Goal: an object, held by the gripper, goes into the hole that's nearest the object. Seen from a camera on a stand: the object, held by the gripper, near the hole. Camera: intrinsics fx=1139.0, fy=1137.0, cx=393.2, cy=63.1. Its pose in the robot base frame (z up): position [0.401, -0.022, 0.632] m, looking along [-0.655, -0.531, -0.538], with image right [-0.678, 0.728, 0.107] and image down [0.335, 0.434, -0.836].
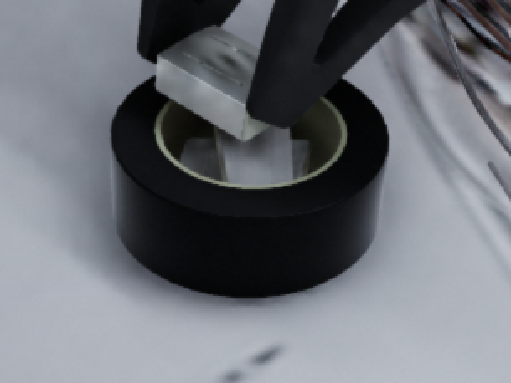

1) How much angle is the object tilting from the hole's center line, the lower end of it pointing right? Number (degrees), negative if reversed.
-4.7

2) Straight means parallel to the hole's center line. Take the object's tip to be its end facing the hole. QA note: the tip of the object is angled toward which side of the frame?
Left

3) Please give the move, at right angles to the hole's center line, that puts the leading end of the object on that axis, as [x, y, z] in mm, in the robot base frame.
[-1.1, 7.6, 0.0]

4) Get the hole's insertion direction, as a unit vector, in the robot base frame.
[0.00, 0.00, -1.00]

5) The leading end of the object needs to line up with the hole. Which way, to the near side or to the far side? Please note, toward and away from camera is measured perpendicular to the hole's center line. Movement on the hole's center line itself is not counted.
Near side

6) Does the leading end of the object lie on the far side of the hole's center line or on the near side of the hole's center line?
Far side

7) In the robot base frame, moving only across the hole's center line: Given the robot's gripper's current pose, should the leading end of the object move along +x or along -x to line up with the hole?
-x

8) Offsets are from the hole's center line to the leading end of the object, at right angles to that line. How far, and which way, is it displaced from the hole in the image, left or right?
5.9 mm left

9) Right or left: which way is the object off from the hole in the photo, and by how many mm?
Left, 5.9 mm

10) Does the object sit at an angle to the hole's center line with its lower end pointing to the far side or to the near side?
Near side

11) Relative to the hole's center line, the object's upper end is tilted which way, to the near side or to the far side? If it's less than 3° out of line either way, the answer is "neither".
Far side

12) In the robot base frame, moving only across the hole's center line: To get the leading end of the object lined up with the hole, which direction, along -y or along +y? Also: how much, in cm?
+y, 0.76 cm

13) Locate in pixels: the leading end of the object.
(224,97)

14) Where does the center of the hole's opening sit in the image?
(252,127)

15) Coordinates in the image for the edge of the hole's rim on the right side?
(342,130)

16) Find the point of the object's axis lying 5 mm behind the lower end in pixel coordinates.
(227,77)

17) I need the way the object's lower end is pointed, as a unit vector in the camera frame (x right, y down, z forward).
[-0.18, 0.87, 0.46]

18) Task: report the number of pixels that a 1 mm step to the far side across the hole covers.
2.9

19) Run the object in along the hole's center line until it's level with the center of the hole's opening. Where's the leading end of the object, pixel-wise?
(224,113)

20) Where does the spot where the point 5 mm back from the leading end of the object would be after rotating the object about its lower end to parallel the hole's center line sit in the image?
(225,77)

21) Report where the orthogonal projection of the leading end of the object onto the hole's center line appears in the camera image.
(252,112)

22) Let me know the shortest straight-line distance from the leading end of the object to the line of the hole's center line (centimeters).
0.77 cm
